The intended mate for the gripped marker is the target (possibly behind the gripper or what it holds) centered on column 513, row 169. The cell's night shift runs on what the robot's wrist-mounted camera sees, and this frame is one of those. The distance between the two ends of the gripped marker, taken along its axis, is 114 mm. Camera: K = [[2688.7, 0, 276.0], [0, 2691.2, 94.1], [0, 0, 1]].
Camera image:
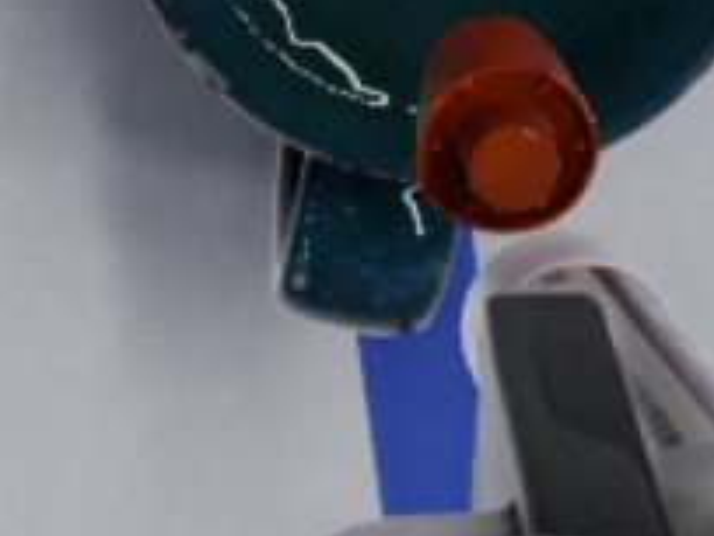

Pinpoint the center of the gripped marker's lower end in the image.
[558, 327]
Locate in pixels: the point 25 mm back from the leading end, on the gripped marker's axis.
[596, 385]
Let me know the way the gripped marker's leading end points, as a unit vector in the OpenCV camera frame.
[-0.02, -0.10, 0.99]
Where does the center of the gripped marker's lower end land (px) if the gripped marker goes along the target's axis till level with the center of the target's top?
[532, 226]
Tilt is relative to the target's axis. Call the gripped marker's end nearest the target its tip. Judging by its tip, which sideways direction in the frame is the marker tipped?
Left
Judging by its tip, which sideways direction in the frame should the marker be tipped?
Right
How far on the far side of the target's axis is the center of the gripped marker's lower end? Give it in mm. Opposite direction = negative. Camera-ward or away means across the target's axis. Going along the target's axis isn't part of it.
6.4
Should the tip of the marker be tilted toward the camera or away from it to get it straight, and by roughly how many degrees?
Toward the camera, 11.9°
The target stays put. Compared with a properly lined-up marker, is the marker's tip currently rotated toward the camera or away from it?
The tip is rotated 11.9° away from the camera.
